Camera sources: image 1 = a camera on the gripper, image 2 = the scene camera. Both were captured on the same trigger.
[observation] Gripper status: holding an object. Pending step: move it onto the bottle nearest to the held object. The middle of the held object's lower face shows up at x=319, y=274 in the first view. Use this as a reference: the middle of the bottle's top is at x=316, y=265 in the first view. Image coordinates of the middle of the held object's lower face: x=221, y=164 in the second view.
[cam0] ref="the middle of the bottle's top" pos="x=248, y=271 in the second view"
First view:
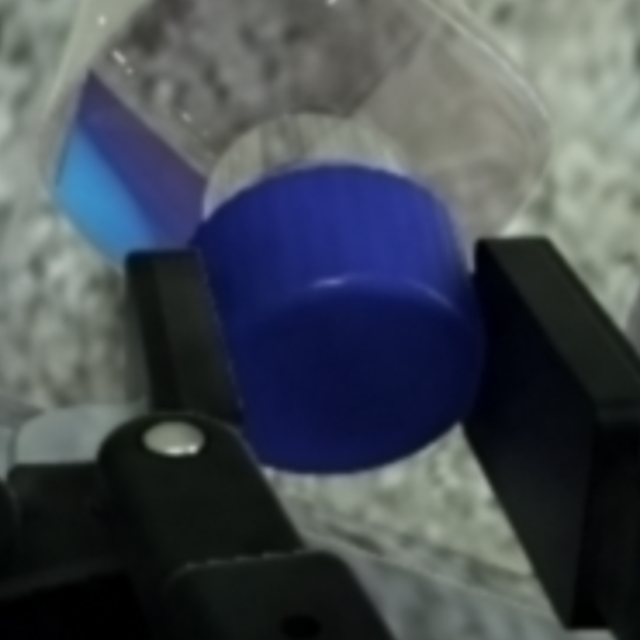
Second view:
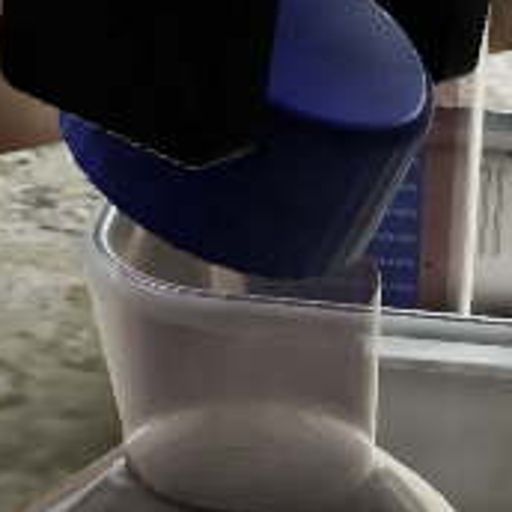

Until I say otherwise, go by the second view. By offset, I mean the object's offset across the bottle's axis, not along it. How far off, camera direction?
1 mm too far from the camera.
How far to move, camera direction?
1 mm toward the camera.
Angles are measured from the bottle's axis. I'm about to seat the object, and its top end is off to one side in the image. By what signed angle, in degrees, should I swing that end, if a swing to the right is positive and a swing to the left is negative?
-22°
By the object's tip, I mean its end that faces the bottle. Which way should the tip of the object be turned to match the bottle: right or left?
Right
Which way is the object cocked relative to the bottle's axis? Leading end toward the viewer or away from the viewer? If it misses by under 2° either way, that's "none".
Away
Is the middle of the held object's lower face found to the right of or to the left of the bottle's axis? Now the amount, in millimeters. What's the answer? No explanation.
Left, 2 mm
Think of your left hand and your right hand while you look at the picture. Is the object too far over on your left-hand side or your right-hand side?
It's too far over on the left-hand side.
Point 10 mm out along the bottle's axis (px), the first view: x=323, y=295
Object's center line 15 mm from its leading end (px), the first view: x=340, y=375
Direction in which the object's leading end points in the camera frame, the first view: [-0.03, -0.70, 0.72]
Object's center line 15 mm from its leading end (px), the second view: x=283, y=39
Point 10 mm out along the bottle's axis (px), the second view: x=247, y=176
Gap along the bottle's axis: 11 mm
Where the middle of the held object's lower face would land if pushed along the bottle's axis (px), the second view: x=223, y=265
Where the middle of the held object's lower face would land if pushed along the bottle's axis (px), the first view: x=312, y=243
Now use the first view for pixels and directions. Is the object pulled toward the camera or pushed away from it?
pulled
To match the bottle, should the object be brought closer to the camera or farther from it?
Farther
